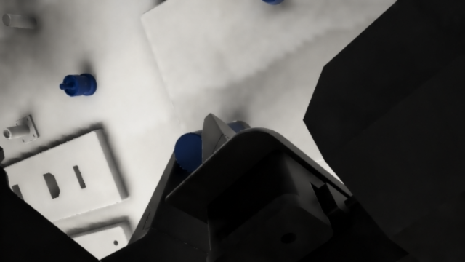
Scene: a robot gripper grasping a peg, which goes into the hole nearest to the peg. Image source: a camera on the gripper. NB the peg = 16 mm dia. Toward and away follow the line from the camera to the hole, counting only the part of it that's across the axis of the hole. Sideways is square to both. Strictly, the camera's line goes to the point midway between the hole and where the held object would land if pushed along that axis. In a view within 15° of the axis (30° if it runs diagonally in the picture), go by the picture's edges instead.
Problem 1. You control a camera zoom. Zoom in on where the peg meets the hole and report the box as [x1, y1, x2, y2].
[210, 100, 310, 200]
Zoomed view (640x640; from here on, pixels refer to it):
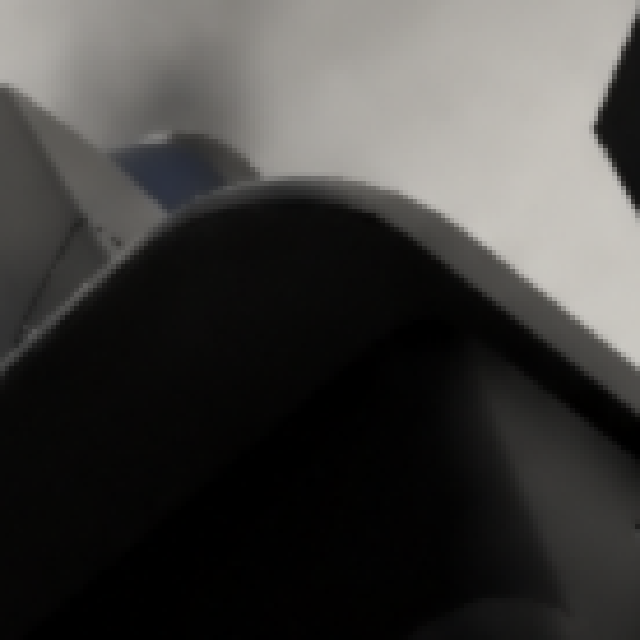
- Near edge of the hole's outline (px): (266, 185)
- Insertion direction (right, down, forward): [0.35, -0.18, 0.92]
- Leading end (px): (158, 238)
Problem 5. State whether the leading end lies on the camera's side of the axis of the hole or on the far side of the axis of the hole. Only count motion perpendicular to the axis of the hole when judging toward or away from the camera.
Far side
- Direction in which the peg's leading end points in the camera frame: [0.36, -0.11, 0.93]
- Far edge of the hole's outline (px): (103, 279)
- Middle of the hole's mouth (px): (183, 233)
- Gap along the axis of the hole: 1.1 mm
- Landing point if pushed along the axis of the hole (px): (162, 235)
